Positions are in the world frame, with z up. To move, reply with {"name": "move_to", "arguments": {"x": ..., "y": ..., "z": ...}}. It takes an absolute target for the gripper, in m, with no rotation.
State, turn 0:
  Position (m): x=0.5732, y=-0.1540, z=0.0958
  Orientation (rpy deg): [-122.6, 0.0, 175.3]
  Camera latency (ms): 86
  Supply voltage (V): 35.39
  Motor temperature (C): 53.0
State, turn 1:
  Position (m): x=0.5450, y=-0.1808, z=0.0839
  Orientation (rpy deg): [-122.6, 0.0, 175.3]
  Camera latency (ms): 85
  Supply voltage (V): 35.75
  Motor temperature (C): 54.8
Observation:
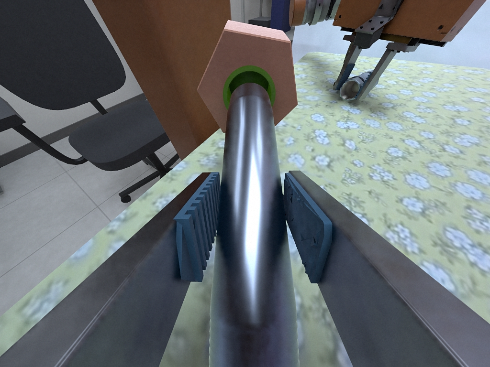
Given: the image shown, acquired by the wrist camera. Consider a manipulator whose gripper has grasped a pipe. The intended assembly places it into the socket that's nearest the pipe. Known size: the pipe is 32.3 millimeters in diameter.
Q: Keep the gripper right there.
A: {"name": "move_to", "arguments": {"x": 0.5450, "y": -0.1808, "z": 0.0839}}
